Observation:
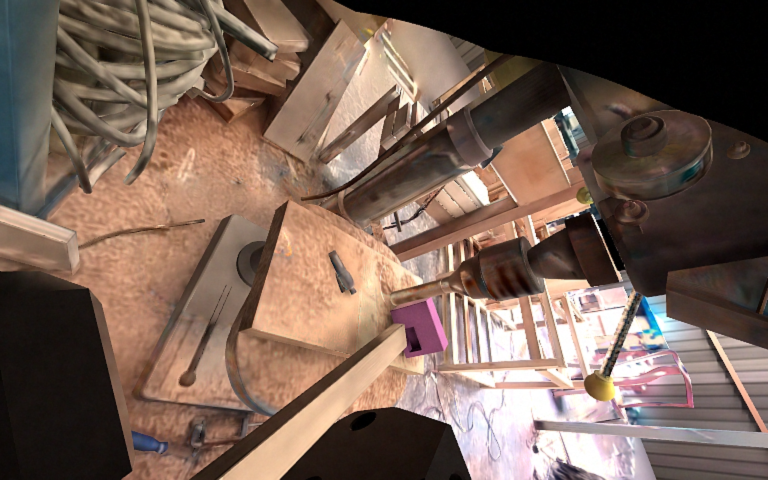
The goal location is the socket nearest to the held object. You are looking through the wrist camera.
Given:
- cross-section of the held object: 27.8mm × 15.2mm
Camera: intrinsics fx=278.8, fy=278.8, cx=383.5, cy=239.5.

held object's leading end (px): (400, 334)
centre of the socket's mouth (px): (411, 339)
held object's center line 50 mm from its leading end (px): (382, 350)
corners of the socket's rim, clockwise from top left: (401, 329), (413, 326), (421, 350), (409, 352)
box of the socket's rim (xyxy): [401, 326, 421, 352]
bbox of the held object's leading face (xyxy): [393, 323, 407, 346]
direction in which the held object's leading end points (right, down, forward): [0.43, -0.04, 0.90]

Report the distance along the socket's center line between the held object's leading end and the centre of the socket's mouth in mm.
Can't tell exactly at this size: probably 0 to 32 mm. A closer look would settle it.
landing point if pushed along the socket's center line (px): (405, 329)

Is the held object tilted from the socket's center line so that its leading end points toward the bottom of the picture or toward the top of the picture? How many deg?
0°

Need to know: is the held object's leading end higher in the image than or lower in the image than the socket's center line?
higher

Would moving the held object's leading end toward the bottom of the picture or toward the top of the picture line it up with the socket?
down

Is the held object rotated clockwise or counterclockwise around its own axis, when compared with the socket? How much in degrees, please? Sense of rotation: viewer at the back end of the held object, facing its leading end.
clockwise, 13°

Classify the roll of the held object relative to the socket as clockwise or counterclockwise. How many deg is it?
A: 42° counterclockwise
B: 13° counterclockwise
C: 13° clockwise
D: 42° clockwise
C
